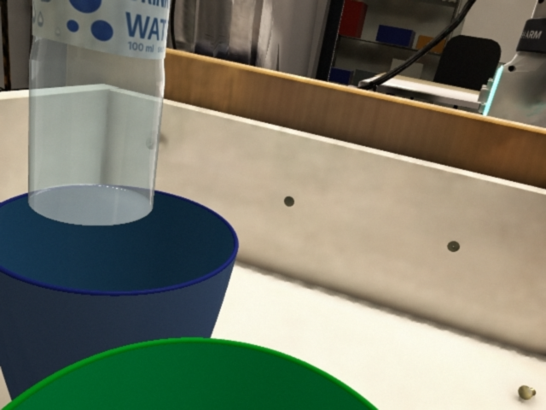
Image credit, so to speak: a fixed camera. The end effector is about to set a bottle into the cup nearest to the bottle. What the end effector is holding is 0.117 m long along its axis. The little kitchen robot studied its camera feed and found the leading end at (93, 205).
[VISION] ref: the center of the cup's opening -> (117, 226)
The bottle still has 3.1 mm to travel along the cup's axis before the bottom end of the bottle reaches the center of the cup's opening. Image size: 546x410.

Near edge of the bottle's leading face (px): (90, 228)
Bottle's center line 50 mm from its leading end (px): (101, 45)
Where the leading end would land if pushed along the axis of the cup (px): (92, 214)
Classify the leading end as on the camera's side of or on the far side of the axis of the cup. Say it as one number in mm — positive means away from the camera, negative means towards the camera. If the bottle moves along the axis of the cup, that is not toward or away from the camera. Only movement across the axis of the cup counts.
+9.1
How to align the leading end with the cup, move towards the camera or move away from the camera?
Towards
